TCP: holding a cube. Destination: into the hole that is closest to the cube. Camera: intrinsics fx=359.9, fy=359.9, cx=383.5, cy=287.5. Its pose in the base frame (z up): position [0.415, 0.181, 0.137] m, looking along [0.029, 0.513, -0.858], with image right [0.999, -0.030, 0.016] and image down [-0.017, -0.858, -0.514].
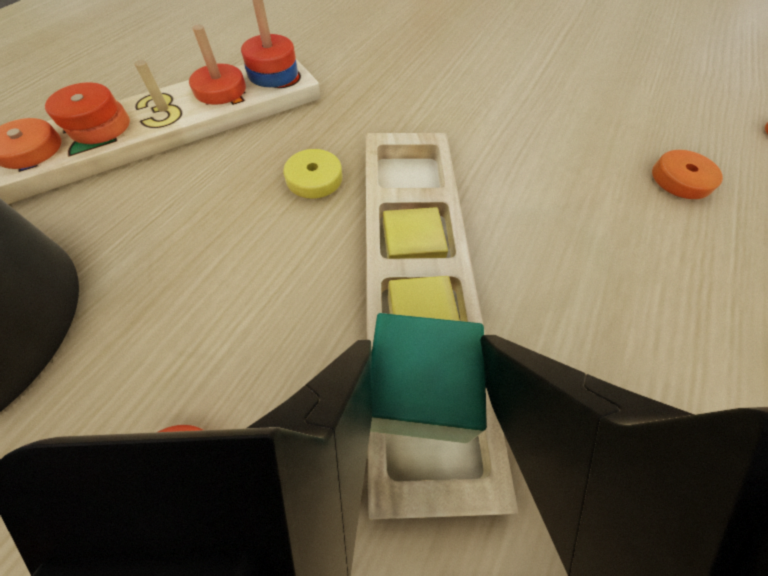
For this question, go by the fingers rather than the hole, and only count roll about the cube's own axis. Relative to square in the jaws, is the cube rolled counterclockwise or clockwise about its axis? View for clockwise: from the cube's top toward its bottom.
clockwise
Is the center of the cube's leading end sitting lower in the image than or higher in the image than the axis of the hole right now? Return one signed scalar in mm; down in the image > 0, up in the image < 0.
-7
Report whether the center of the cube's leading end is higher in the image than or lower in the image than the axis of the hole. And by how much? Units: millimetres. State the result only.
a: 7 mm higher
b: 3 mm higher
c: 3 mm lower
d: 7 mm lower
a
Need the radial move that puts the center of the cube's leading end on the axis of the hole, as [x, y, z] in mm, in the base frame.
[7.8, -7.4, 0.0]
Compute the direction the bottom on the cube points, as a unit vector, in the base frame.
[0.02, -0.01, -1.00]
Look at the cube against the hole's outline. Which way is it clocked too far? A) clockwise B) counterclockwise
A
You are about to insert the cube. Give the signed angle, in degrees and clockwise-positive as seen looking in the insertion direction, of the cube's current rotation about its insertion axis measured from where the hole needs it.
+8°
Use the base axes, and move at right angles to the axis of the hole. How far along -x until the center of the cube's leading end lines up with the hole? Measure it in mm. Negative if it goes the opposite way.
-8
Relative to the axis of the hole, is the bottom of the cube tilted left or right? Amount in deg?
right, 1 deg
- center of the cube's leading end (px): [420, 389]
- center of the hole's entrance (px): [435, 424]
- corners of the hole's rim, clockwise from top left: [383, 377], [476, 374], [493, 478], [386, 482]
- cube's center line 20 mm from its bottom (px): [426, 370]
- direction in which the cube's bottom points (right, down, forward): [0.00, 0.52, 0.86]
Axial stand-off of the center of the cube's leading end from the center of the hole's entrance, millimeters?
Unclear when looking along the axis: probably 18 to 35 mm. A side view would help.
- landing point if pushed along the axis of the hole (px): [414, 406]
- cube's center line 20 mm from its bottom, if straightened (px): [427, 371]
